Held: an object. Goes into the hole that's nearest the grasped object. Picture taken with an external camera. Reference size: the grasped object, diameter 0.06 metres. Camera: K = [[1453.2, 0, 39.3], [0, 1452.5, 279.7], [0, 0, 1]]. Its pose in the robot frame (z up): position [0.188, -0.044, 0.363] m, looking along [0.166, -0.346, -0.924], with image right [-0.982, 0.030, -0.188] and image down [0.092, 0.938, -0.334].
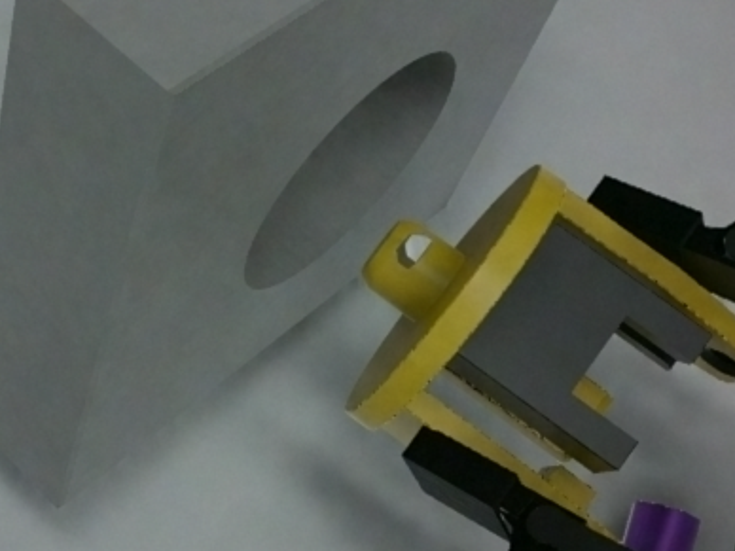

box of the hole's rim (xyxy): [244, 51, 455, 289]
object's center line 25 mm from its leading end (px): (486, 323)

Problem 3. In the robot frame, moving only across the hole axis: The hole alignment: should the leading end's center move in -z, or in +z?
-z

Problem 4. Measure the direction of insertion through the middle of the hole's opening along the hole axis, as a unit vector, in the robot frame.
[0.66, -0.75, 0.00]
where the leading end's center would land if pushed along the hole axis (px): (316, 191)

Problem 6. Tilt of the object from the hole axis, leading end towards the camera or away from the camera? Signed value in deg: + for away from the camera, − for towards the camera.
-16

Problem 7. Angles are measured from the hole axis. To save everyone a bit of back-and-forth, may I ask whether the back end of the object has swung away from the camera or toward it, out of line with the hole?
Away
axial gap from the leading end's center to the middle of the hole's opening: 17 mm
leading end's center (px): (379, 245)
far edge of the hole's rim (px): (378, 200)

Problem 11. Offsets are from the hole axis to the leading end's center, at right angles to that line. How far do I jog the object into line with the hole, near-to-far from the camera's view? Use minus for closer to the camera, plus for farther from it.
+11 mm

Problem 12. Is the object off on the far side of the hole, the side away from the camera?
No

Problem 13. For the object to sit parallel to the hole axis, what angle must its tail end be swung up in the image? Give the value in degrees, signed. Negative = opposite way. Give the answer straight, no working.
-4

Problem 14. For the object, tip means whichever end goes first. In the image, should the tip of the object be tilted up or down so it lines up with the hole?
up
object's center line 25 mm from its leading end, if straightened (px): (479, 330)

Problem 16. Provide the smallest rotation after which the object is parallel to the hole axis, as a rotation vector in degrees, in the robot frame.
[11, 9, -9]
